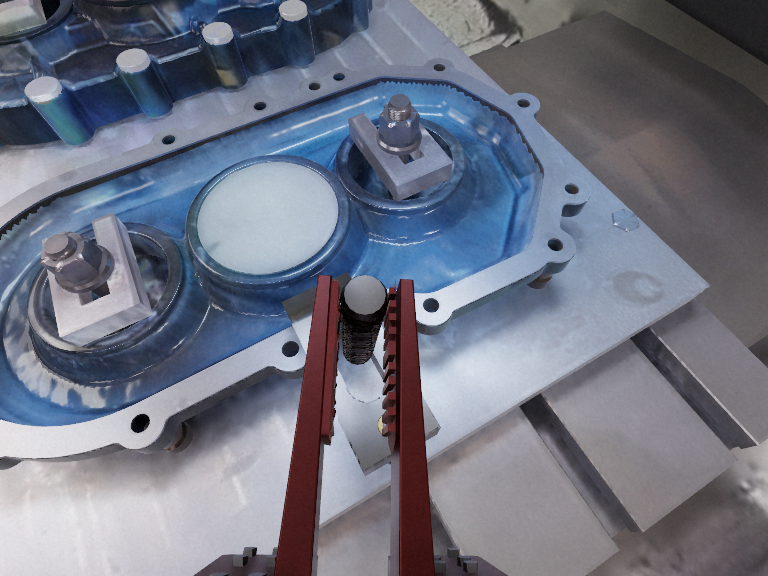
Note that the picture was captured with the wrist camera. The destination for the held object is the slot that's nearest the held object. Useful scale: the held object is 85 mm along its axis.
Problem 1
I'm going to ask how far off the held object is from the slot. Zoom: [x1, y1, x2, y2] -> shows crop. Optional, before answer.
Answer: [280, 280, 470, 470]
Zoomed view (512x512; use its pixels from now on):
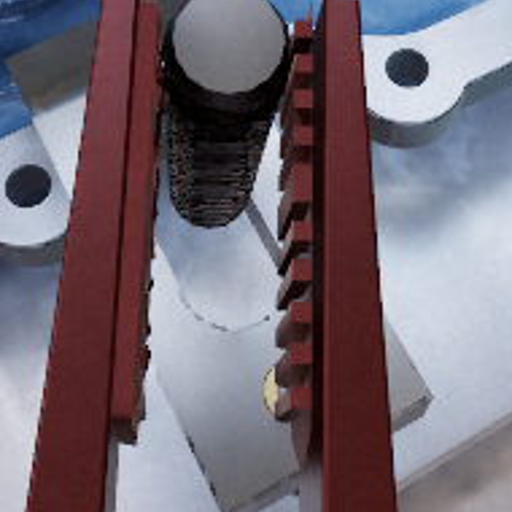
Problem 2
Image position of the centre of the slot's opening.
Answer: [197, 205]
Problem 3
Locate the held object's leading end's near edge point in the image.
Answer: [217, 228]
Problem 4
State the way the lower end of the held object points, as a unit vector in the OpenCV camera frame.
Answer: [-0.08, 0.33, 0.94]
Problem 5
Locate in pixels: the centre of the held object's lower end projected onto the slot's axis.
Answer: [195, 196]
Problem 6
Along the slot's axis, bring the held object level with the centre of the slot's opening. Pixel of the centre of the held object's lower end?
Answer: [211, 196]
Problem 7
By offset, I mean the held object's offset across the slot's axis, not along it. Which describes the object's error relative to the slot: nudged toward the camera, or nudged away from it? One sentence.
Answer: It's nudged away from the camera.
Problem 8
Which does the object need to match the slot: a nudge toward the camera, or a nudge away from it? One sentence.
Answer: It needs a nudge toward the camera.
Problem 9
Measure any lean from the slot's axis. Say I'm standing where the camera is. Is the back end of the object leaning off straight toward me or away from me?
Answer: Toward
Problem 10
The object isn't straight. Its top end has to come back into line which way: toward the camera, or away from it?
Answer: away
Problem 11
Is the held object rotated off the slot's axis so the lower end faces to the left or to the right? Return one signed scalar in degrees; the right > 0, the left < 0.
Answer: -3
